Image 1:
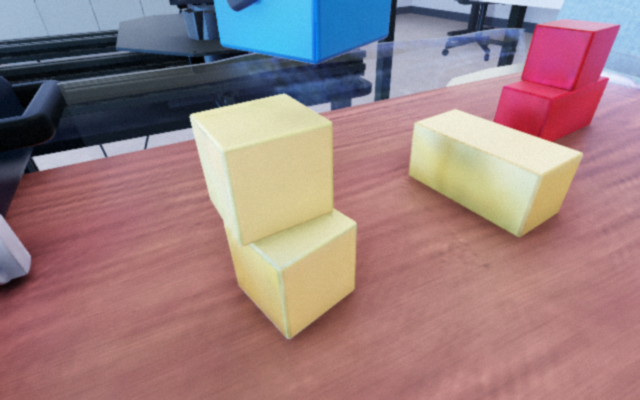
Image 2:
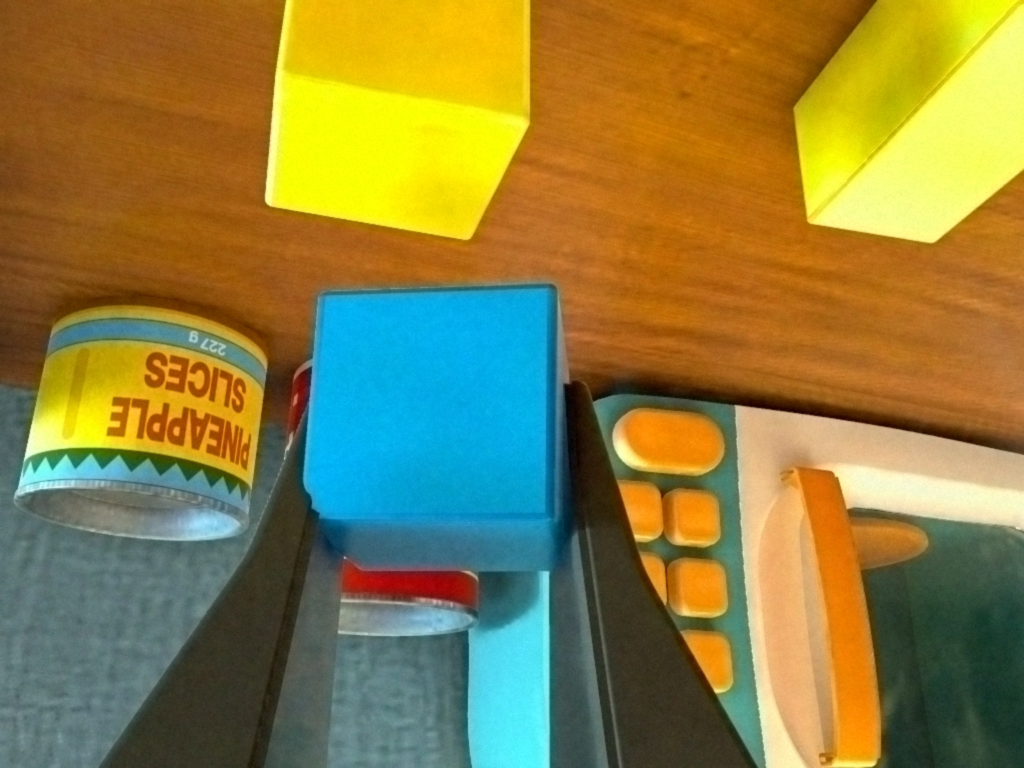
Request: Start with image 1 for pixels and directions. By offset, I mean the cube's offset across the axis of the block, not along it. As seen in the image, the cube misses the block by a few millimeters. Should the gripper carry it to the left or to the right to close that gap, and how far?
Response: To the left, 13.8 mm

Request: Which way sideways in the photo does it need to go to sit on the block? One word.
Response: left

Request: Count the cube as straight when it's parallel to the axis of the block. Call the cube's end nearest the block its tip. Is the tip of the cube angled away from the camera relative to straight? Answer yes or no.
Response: yes

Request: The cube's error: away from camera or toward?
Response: Toward the camera.
